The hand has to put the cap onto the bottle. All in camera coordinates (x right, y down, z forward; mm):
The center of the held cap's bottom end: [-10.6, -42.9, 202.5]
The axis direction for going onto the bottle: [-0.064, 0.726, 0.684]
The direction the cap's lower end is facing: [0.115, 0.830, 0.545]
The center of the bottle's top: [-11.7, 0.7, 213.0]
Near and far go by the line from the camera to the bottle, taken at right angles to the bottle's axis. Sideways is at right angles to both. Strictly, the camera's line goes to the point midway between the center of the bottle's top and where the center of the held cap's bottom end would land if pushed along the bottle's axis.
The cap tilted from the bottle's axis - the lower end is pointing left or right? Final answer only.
Right

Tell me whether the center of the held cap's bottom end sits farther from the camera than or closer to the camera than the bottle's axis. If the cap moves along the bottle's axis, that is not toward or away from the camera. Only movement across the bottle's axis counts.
Farther

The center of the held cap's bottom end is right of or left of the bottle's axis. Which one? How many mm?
1 mm left

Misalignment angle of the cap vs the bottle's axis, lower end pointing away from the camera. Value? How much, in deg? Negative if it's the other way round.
-10.3
